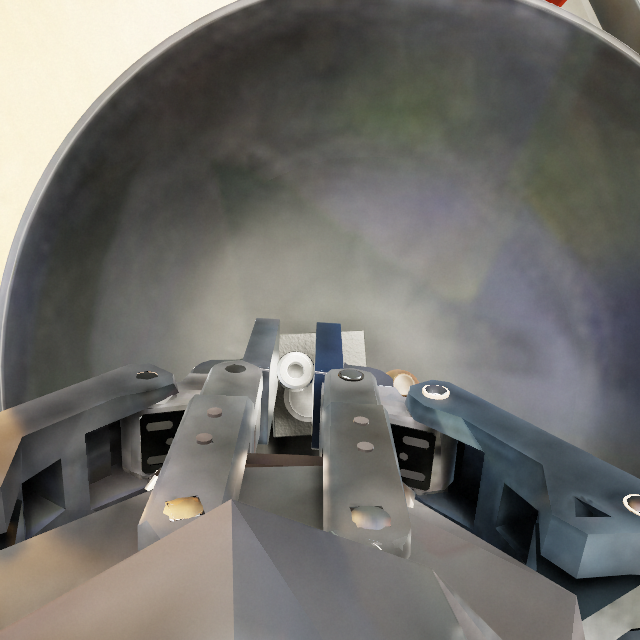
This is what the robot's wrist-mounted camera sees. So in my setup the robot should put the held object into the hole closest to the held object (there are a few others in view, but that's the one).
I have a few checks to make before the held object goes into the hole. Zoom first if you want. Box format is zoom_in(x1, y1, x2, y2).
zoom_in(210, 290, 370, 450)
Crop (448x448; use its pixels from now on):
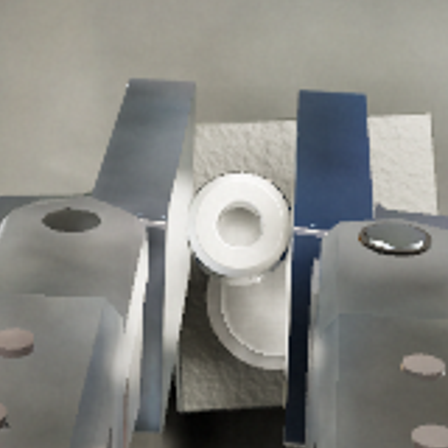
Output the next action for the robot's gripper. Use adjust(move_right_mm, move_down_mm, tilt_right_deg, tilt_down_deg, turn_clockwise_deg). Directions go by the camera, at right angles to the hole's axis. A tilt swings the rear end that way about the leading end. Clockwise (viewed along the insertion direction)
adjust(4.8, 6.5, 4, 0, 0)
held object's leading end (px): (239, 233)
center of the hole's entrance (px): (276, 298)
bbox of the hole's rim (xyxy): [220, 242, 332, 355]
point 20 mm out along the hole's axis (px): (294, 289)
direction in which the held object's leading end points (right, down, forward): [-0.04, 0.17, 0.99]
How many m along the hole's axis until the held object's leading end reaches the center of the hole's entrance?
Can't tell exactly when looking along the axis: roughly 0.0000 to 0.0180 m. A look from the side would settle it.
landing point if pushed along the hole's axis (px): (234, 239)
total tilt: 4.1°
